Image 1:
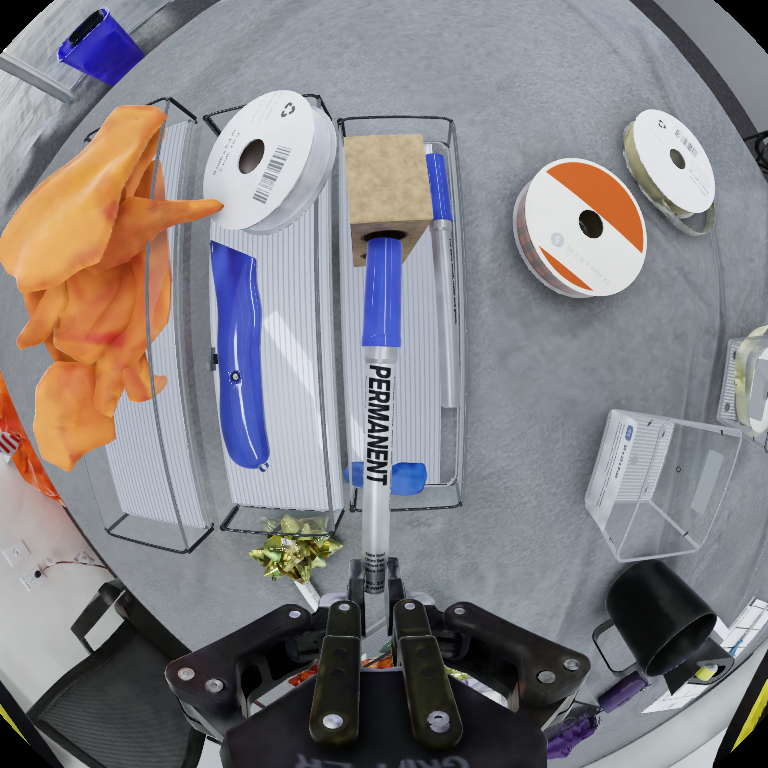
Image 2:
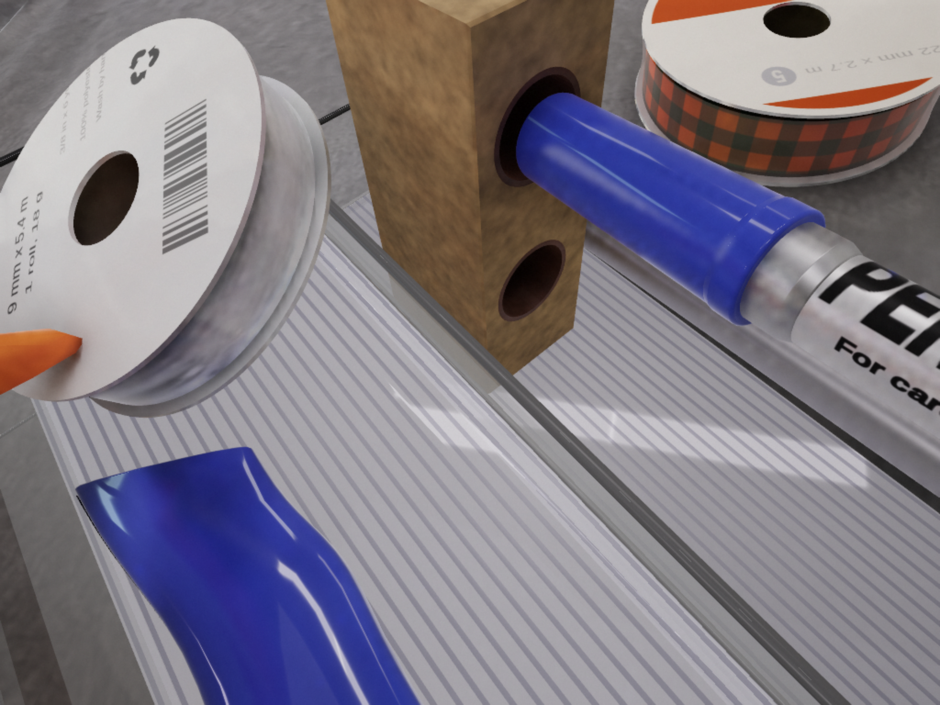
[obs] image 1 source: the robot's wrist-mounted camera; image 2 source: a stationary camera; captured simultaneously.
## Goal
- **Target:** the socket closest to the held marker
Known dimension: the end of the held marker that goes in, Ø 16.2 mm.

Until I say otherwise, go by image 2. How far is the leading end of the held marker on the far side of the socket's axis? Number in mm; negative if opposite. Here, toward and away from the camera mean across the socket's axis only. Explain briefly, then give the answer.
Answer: Image 2: leading end at (550, 137), socket at (538, 130)
Image 1: leading end at (384, 242), socket at (384, 236)
Let g be the gap along the axis, d the offset away from image 2's camera, and s the offset downward in image 2
s ≈ 0.1 mm
In image 2 it looks 2.3 mm out along the axis: 0.82 g + 0.57 d = 2.3
In image 1 it looks -0.2 mm across the axis (right is positive): 0.67 d - 0.74 s = -0.2
Solving: g = 2.9 mm, d = -0.2 mm
Answer: -0.2
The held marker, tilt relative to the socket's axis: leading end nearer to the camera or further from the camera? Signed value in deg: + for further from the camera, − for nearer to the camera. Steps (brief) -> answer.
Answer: If it were straight, the held marker would be seen about 56° from end-on
It's seen about 47° from end-on
Its rear end leans 56 - 47 = 9° nearer to the camera, so its leading end points further from the camera
Answer: 9
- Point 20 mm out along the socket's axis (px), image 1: (388, 279)
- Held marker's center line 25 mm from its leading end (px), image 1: (382, 296)
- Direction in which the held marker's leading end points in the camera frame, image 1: [0.03, -1.00, -0.05]
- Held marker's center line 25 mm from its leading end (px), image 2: (654, 198)
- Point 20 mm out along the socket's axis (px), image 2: (626, 180)
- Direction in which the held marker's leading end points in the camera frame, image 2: [-0.55, -0.58, 0.60]
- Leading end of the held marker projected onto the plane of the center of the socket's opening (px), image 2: (537, 130)
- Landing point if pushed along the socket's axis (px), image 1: (384, 236)
